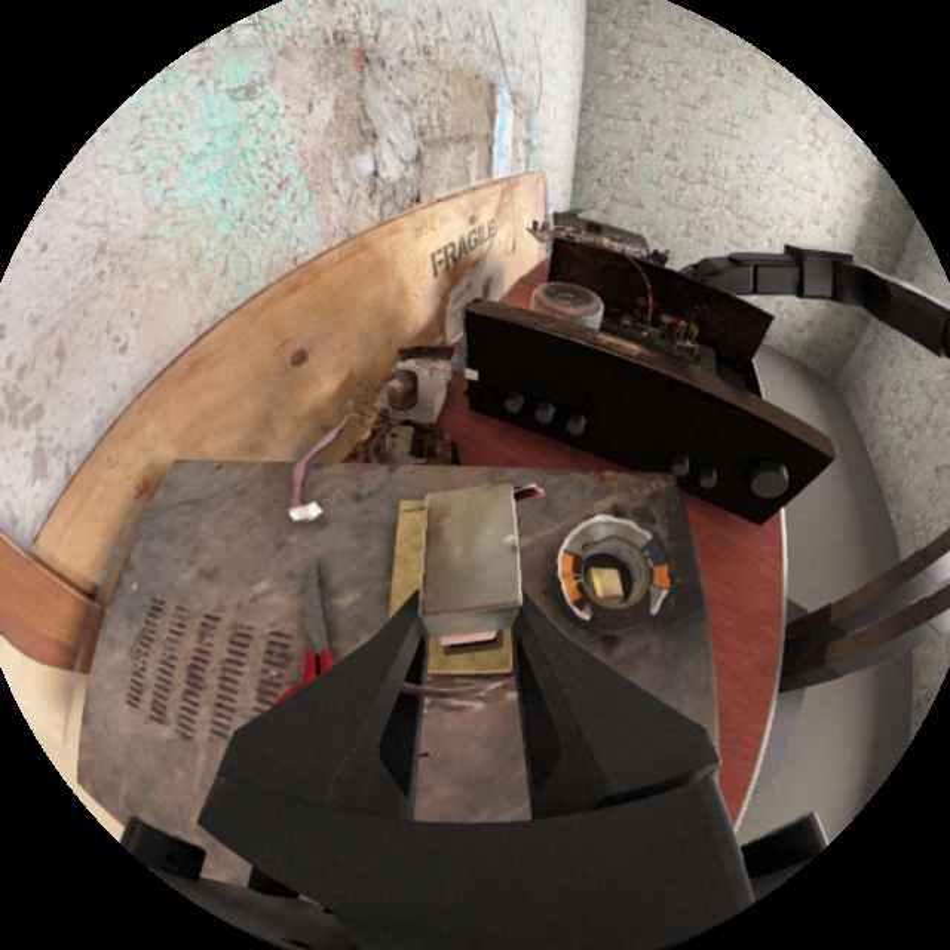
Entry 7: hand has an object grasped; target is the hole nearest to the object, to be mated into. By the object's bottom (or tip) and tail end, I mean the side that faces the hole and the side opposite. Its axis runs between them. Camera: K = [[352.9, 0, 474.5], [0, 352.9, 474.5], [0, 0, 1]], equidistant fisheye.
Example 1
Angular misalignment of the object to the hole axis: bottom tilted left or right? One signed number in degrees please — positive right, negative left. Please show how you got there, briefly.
Bottom at [467, 600]
30 mm back along its center line: [465, 572]
If it were straight, that would be at [466, 575]
The difference has a component of 0.9 px left
At about 3.07 px/mm, that's 0.9 / 3.07 = 0.3 mm
Its tail end leans asin(0.3 / 30) = 1° that way, so its bottom points right
Answer: 1
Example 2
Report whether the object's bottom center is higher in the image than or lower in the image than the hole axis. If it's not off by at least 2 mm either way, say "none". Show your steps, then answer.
Bottom at [467, 600], hole at [473, 607]
Gap along the axis ≈ 24.6 mm
Pushed straight in, it lands at [468, 614]
Its miss has a component of 6.7 px down in the image
Scale that way ≈ 2.02 px/mm
Offset = 6.7 / 2.02 = 3.3 mm
Answer: Lower
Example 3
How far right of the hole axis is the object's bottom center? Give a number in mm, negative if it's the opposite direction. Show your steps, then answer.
Bottom at [467, 600], hole at [473, 607]
Gap along the axis ≈ 24.6 mm
Pushed straight in, it lands at [468, 614]
Its miss has a component of 4.7 px left
Scale that way ≈ 2.14 px/mm
Offset = 4.7 / 2.14 = 2.2 mm
Answer: -2.2
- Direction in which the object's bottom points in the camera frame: [0.00, 0.62, 0.79]
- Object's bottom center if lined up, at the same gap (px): [473, 592]
